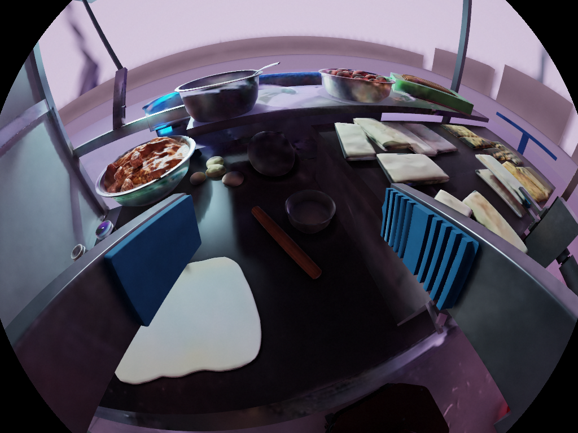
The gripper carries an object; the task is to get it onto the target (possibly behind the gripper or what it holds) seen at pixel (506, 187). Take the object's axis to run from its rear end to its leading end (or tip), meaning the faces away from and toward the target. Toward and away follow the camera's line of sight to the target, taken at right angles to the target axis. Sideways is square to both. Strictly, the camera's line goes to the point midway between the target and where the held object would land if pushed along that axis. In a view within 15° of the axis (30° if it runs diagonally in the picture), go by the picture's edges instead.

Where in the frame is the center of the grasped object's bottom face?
(503, 178)
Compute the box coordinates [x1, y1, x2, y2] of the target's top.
[483, 170, 526, 208]
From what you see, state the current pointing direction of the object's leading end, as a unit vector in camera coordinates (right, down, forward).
[0.01, 0.68, 0.73]
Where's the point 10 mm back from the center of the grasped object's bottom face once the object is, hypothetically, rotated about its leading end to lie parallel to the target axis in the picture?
(505, 175)
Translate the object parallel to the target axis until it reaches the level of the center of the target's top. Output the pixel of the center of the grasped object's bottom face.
(499, 185)
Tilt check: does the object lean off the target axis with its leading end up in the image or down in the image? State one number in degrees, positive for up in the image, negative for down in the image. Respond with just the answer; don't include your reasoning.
0
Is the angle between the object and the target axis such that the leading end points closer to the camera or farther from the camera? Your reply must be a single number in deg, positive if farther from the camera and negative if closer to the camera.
-1
